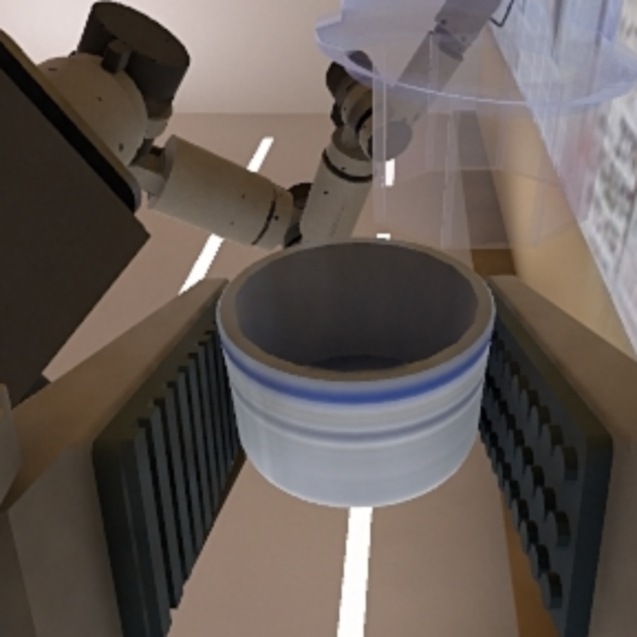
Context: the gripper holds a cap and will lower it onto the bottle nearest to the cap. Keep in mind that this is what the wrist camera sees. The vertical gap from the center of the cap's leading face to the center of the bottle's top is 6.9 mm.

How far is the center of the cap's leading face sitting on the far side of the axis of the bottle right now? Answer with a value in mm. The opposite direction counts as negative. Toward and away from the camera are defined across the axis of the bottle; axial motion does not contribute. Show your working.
Leading end at [355, 298], bottle at [476, 203]
Gap along the axis ≈ 6.9 mm
Pushed straight on, it lands at [354, 246]
Its miss has a component of 45.3 px toward the camera
Scale that way ≈ 3.43 px/mm
Offset = 45.3 / 3.43 = 13.2 mm
=> -13.2
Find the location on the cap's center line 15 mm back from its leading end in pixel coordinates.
[357, 392]
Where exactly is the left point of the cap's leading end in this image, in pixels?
[219, 293]
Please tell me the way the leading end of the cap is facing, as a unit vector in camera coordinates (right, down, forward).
[-0.02, -0.78, -0.63]
